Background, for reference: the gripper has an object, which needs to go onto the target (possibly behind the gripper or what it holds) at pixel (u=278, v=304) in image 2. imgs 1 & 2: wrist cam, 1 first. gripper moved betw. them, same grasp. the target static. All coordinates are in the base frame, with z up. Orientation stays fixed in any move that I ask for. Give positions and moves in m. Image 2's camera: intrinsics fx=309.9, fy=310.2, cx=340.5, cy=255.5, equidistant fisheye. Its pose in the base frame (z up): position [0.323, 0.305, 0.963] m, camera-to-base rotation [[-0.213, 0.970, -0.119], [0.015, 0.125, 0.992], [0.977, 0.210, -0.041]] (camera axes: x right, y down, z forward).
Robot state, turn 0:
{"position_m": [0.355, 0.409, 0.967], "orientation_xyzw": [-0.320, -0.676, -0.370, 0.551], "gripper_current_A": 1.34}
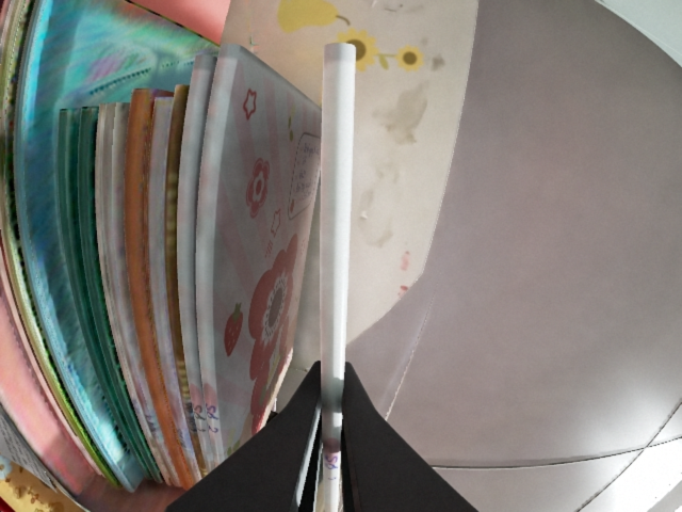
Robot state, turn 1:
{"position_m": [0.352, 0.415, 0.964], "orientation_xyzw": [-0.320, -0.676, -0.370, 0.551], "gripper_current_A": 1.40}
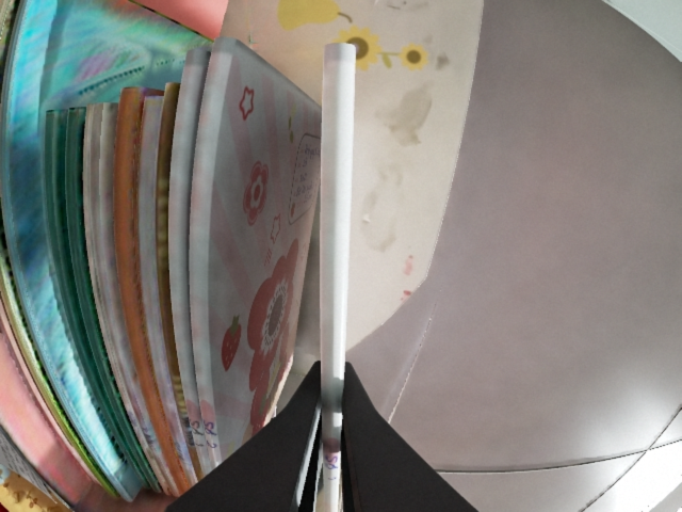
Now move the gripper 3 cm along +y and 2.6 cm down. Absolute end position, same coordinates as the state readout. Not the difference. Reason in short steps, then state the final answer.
Now at [0.352, 0.415, 0.964]
Move by [0.000, 0.030, -0.026]
x: 0.352 + 0.000 = 0.352
y: 0.415 + 0.030 = 0.445
z: 0.964 - 0.026 = 0.938
Answer: [0.352, 0.445, 0.938]
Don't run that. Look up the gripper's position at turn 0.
[0.355, 0.409, 0.967]
